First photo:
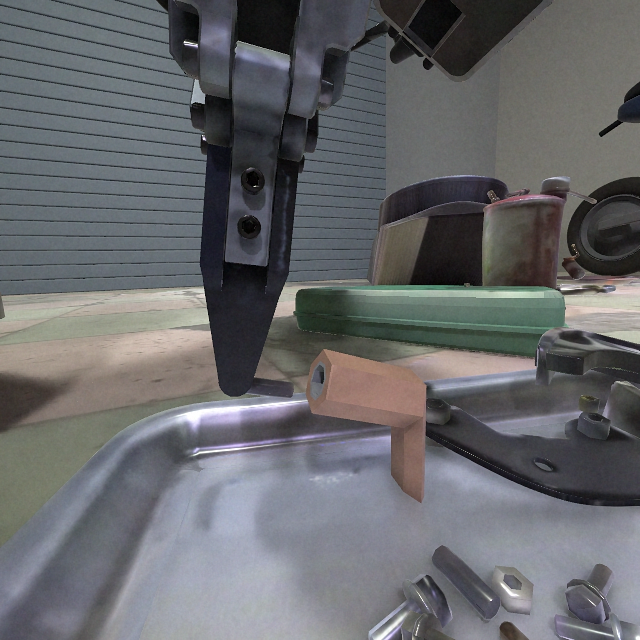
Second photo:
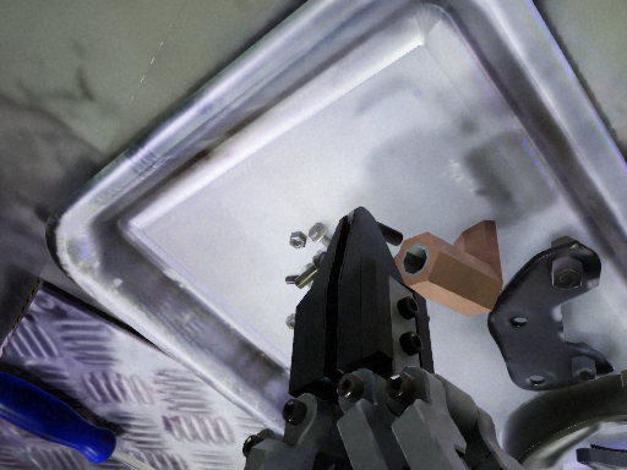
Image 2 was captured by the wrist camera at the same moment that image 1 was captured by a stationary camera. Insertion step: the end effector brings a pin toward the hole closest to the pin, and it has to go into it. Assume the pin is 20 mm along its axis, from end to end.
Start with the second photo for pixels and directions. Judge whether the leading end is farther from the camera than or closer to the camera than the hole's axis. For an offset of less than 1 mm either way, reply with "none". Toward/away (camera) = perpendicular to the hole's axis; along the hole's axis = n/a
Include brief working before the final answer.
The second photo: leading end at [398, 239], hole at [414, 259]
The first photo: leading end at [291, 390], hole at [317, 380]
Let g be the gap along the axis, d the offset away from the second photo's camera, and s the offset downward in the second photo
s ≈ -3.4 mm
In the second photo it looks 7.4 mm out along the axis: 0.72 g + 0.69 d + 0.01 s = 7.4
In the first photo it looks 7.2 mm out along the axis: 0.93 g - 0.16 d - 0.34 s = 7.2
Solving: g = 7.1 mm, d = 3.4 mm
So: Farther

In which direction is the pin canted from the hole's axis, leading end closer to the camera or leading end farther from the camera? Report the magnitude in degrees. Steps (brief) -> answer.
Leading end at [398, 239]
10 mm back along its center line: [375, 228]
If it were straight, that would be at [376, 228]
The difference has a component of 1.3 px farther from the camera
At about 2.05 px/mm, that's 1.3 / 2.05 = 0.6 mm
Its tail end leans asin(0.6 / 10) = 3° that way, so its leading end points closer to the camera
So: Closer, 3°

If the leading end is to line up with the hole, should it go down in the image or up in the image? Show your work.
Leading end at [398, 239], hole at [414, 259]
Gap along the axis ≈ 7.1 mm
Pushed straight in, it lands at [413, 247]
Its miss has a component of 10.5 px up in the image
Scale that way ≈ 3.1 px/mm
Offset = 10.5 / 3.1 = 3.4 mm
So: Down
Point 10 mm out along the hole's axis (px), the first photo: [287, 374]
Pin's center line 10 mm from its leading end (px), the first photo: [259, 386]
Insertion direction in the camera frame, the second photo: [0.76, 0.35, 0.55]
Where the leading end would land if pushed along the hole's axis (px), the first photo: [312, 394]
